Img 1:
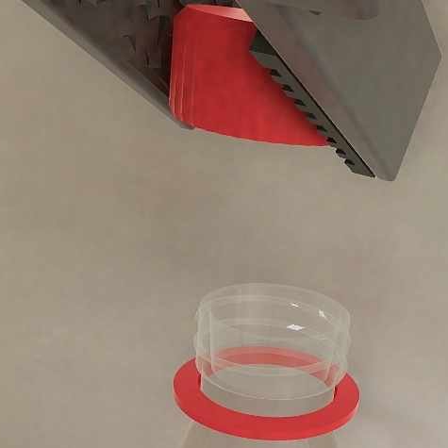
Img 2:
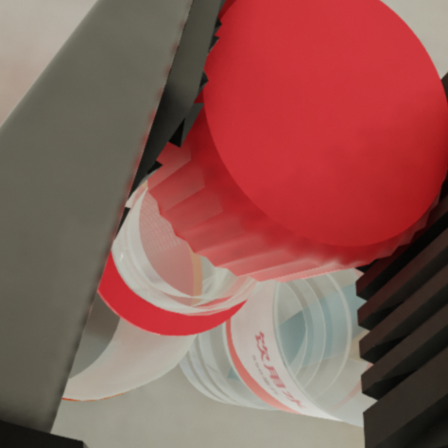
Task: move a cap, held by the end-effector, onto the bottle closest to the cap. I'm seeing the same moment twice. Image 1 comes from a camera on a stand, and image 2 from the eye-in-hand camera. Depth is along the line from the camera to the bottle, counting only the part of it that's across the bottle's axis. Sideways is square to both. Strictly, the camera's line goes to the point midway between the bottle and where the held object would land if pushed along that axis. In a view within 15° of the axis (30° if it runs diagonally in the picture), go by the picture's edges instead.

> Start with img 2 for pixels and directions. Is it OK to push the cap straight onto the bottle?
Not yet. Move the cap 5.6 mm toward the bottom of the picture and 2.8 mm away from the viewer. Then push it straight on.
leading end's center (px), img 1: [267, 124]
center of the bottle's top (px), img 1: [276, 310]
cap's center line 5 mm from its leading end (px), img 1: [270, 93]
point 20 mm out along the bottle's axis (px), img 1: [288, 196]
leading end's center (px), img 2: [263, 149]
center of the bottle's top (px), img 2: [210, 224]
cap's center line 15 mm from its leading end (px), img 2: [329, 108]
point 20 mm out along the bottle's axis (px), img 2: [266, 200]
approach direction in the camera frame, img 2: [-0.43, 0.26, 0.87]
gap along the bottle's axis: 30.3 mm
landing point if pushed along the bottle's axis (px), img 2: [178, 199]
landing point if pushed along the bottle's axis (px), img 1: [250, 298]
